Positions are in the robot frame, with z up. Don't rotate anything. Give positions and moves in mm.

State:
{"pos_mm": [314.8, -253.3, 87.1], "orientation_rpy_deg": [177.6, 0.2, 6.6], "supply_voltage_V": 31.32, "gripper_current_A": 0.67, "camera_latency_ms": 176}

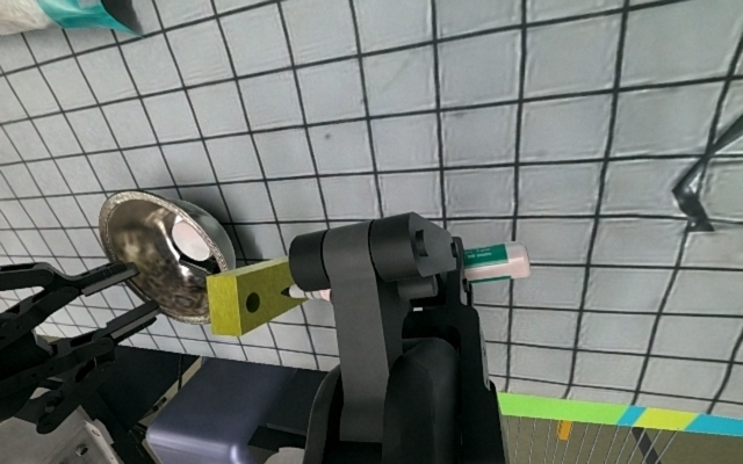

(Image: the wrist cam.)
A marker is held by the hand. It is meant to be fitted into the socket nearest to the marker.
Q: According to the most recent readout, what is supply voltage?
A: 31.32 V
